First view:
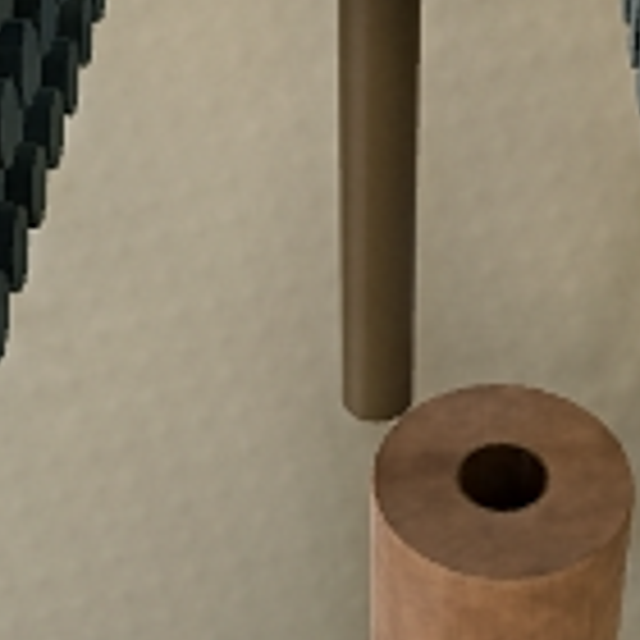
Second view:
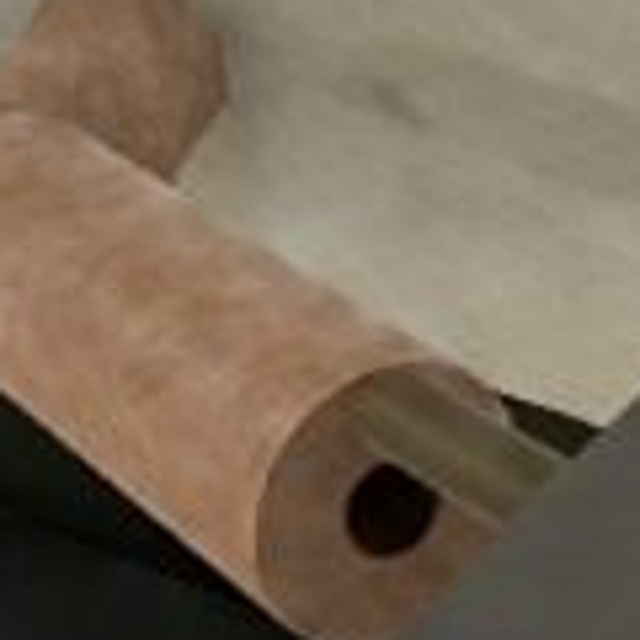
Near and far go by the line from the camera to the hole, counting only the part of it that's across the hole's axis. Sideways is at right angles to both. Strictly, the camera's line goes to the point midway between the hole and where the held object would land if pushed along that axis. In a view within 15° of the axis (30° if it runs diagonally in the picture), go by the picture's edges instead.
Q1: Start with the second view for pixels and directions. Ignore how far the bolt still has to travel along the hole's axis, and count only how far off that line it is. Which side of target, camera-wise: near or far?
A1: Near.

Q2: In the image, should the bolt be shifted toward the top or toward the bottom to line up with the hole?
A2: Toward the bottom
